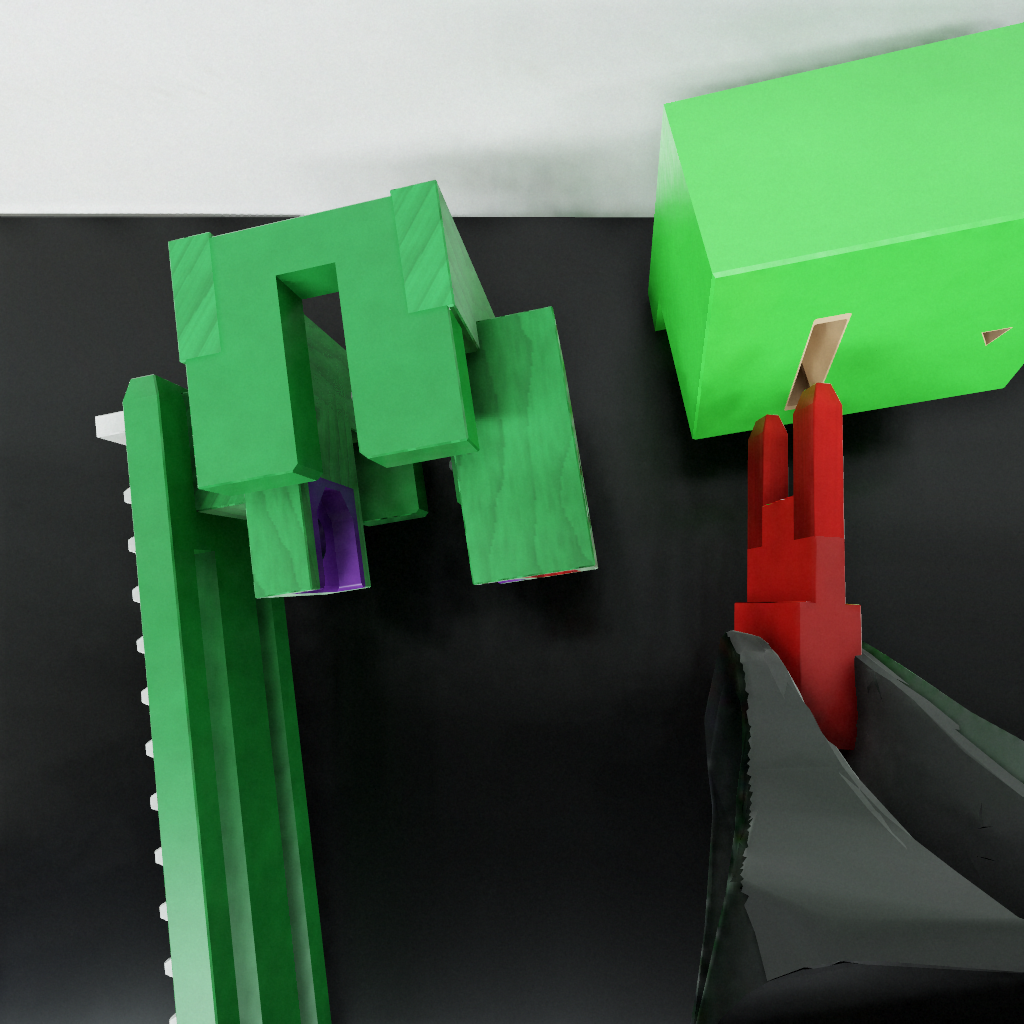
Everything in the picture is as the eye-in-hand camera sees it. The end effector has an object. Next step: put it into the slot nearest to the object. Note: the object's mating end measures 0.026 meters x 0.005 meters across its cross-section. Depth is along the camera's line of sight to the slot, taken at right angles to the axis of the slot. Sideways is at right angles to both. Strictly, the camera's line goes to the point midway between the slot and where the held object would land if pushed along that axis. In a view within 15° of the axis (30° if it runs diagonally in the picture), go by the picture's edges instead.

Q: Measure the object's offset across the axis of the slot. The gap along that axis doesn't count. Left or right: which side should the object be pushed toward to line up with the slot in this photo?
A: right

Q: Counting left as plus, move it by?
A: -6 mm

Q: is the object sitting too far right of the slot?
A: no

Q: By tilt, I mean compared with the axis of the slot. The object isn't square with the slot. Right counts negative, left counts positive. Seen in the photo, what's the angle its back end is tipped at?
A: 16°

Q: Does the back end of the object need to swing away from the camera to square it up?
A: No

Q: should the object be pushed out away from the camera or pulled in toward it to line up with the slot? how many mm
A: pushed out away from the camera, 9 mm

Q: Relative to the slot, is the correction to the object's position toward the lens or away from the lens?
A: Away from the lens

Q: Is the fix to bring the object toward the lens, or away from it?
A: Away from the lens, 9 mm.
